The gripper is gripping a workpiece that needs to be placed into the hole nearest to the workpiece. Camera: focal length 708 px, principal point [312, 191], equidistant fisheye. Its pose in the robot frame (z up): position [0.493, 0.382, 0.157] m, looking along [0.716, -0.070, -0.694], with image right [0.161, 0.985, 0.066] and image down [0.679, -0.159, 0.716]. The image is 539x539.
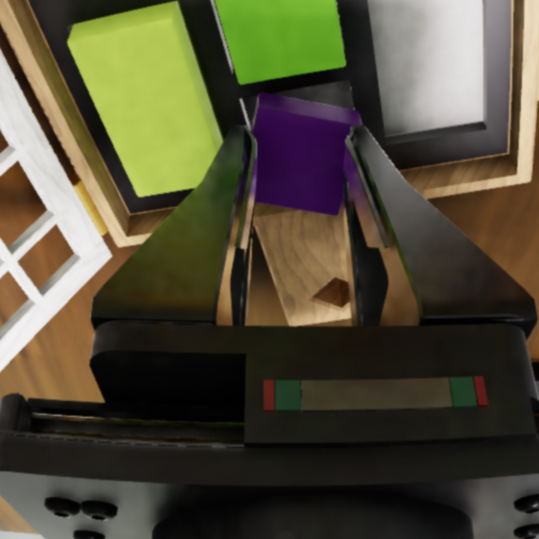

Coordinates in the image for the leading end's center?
[298, 145]

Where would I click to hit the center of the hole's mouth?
[303, 130]

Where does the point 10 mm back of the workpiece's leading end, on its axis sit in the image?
[299, 163]

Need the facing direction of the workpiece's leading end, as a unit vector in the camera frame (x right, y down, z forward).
[-0.04, -0.51, 0.86]

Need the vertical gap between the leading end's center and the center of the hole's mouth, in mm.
5.8 mm

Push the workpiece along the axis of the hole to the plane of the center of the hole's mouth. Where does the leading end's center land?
[297, 131]

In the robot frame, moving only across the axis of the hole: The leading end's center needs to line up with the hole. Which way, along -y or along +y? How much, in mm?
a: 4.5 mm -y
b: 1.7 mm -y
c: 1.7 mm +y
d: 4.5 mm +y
c

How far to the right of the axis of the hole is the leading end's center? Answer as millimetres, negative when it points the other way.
-1.7

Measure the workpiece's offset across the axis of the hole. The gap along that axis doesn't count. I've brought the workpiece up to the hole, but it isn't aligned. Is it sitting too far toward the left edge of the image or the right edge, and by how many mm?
The left edge, 1.7 mm

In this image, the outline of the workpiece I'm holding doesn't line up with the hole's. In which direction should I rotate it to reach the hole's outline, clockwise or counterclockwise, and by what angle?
Counterclockwise, 23.0°.

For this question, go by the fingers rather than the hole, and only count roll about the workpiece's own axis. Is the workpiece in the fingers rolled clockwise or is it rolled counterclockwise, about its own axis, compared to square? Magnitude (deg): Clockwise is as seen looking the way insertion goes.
clockwise, 10.4 degrees

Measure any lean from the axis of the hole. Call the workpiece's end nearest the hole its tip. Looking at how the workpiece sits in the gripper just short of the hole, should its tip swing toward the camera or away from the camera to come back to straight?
Its tip should swing 15.4° toward the camera.

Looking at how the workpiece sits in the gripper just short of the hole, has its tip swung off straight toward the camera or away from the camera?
Its tip has swung 15.4° away from the camera.

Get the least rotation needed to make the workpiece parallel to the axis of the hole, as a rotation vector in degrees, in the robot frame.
[1, 15, 0]

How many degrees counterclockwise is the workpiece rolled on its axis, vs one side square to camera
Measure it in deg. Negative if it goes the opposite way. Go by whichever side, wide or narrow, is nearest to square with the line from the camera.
-15.4
